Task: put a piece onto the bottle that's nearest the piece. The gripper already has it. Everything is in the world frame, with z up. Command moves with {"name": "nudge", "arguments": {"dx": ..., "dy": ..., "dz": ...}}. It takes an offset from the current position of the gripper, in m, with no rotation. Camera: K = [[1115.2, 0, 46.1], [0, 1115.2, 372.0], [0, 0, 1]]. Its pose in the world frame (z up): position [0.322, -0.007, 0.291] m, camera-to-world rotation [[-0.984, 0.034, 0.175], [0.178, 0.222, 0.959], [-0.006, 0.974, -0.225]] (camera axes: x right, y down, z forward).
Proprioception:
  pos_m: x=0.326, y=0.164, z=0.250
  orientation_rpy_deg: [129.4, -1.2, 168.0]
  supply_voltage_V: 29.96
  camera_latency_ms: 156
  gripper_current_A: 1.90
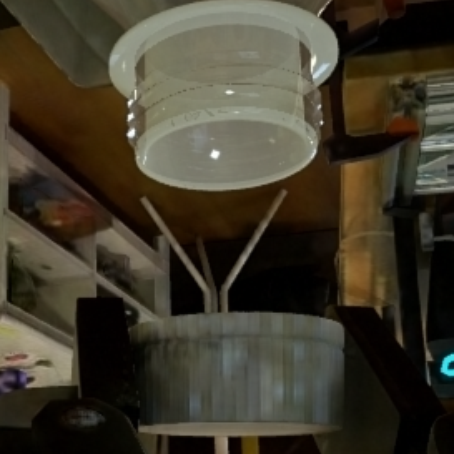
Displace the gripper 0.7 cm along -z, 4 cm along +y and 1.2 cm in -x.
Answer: {"name": "nudge", "arguments": {"dx": -0.012, "dy": 0.040, "dz": -0.007}}
